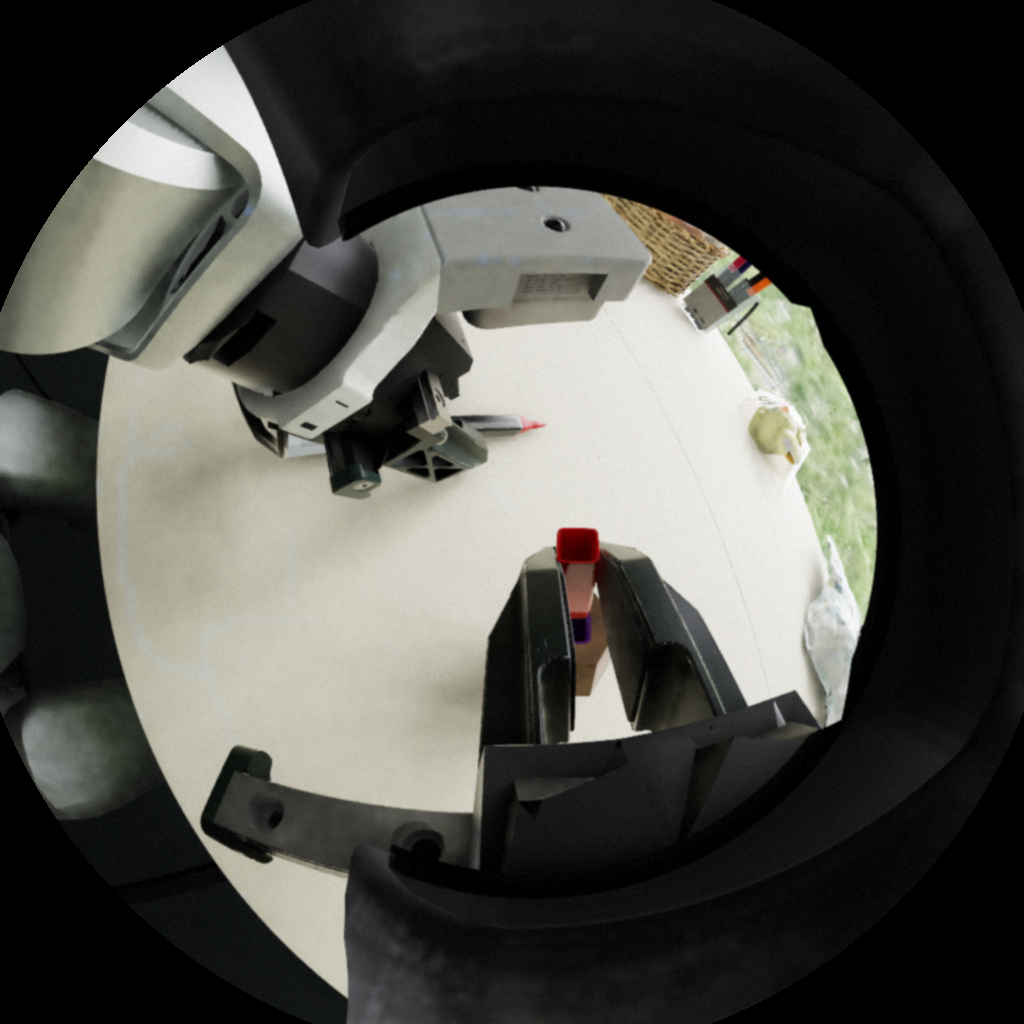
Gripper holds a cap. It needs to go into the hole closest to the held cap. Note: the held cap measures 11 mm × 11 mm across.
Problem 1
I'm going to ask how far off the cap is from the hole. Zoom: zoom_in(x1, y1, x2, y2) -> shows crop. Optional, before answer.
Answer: zoom_in(480, 460, 680, 660)
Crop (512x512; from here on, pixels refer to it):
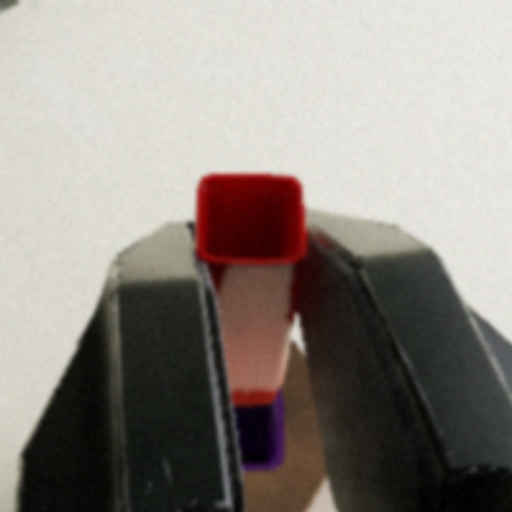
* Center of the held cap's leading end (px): (237, 372)
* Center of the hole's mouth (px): (233, 426)
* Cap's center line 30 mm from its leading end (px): (248, 245)
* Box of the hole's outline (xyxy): [189, 388, 277, 464]
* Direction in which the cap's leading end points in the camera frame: [0.10, 0.64, 0.76]
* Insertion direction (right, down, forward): [0.11, 0.71, 0.69]

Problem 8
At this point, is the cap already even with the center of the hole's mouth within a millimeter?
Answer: No
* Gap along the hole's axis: 0.018 m
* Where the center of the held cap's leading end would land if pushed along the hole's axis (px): (234, 437)

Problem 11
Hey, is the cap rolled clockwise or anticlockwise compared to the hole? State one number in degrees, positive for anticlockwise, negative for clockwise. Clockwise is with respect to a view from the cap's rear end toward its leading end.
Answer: -1

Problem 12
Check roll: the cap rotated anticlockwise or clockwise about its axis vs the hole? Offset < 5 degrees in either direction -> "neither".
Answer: neither

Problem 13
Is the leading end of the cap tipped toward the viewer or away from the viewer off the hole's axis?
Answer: Away

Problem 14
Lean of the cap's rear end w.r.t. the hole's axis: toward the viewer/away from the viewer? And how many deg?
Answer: Toward, 6 degrees

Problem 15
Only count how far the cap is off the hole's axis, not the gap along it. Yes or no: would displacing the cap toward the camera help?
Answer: No

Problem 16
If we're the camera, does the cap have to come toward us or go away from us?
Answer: away from us

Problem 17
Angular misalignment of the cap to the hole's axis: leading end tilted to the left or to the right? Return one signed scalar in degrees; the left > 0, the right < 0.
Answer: 1
